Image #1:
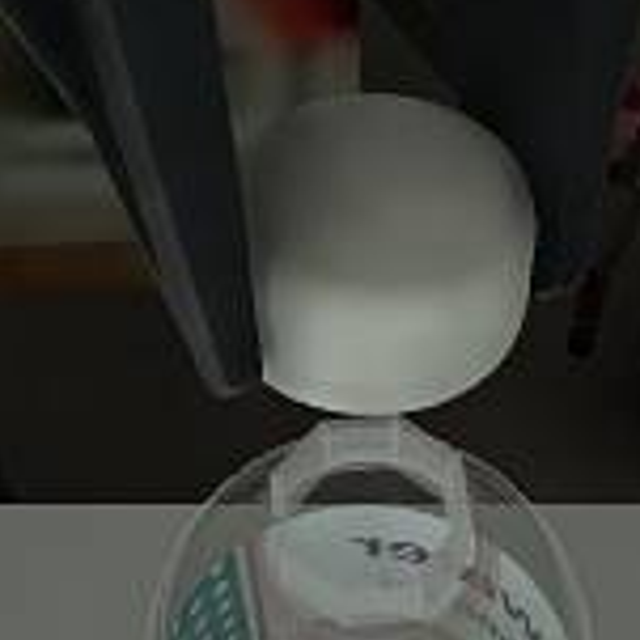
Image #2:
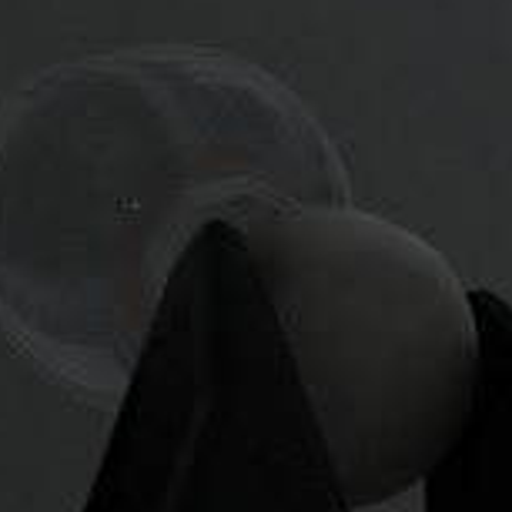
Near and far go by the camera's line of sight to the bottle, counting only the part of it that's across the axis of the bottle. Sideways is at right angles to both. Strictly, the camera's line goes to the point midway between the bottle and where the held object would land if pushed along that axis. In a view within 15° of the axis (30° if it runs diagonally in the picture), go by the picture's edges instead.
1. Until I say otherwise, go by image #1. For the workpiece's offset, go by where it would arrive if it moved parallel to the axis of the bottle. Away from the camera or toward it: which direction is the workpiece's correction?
Toward the camera.

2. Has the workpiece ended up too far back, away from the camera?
Yes
